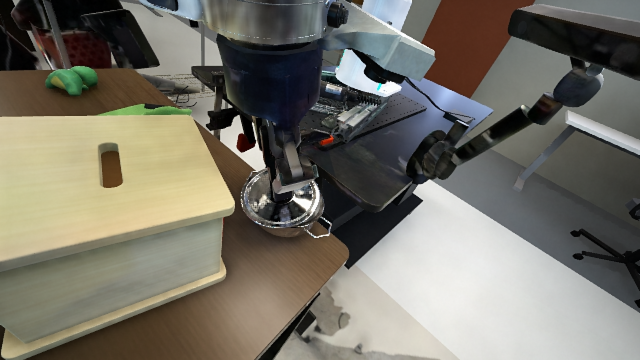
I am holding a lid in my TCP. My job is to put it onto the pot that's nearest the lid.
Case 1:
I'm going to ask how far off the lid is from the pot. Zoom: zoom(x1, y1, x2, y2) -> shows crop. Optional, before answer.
zoom(140, 110, 350, 320)
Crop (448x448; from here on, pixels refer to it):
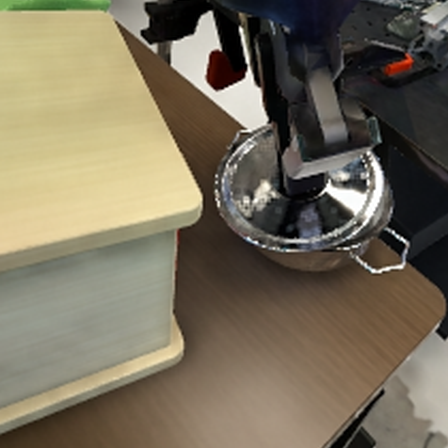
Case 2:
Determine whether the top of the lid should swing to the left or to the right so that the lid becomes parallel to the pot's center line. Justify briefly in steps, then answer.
Leading end at (300, 180)
10 mm back along its center line: (300, 169)
If it were straight, that would be at (303, 168)
The difference has a component of 3.1 px to the left
At about 1.76 px/mm, that's 3.1 / 1.76 = 1.8 mm
Its top leans asin(1.8 / 10) = 10° that way, so its leading end points to the right
So: Right
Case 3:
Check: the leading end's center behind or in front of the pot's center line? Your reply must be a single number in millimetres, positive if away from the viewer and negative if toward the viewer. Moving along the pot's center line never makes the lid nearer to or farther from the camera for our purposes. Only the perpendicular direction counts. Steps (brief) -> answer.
Leading end at (300, 180), pot at (316, 186)
Gap along the axis ≈ 14.8 mm
Pushed straight on, it lands at (296, 198)
Its miss has a component of 16.2 px toward the viewer
Scale that way ≈ 1.13 px/mm
Offset = 16.2 / 1.13 = 14.3 mm
So: -14.3
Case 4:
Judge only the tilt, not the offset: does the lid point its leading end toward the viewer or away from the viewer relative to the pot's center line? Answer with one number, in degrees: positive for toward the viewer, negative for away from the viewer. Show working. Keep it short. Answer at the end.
Leading end at (300, 180)
10 mm back along its center line: (300, 169)
If it were straight, that would be at (303, 168)
The difference has a component of 2.2 px toward the viewer
At about 1.16 px/mm, that's 2.2 / 1.16 = 1.9 mm
Its top leans asin(1.9 / 10) = 11° that way, so its leading end points away from the viewer
So: -11
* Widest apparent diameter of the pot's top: 162 px
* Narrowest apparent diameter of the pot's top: 110 px
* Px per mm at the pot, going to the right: 1.6
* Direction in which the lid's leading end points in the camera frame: [-0.08, 0.66, 0.75]
